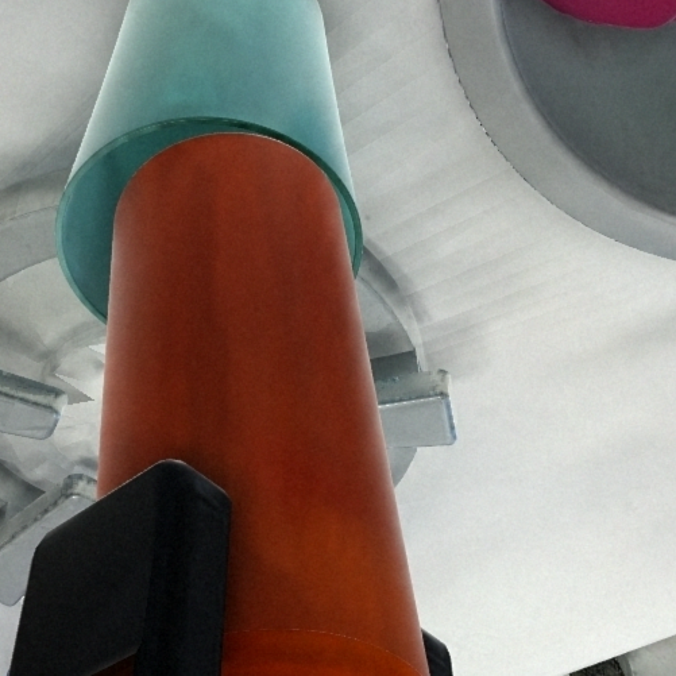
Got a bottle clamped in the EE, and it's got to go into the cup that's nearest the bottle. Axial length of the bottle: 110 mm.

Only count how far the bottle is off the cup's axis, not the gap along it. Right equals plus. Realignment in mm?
-2.6 mm
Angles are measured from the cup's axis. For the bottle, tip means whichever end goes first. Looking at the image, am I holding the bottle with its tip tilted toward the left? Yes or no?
Yes
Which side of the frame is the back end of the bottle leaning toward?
Right
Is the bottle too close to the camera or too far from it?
Too close
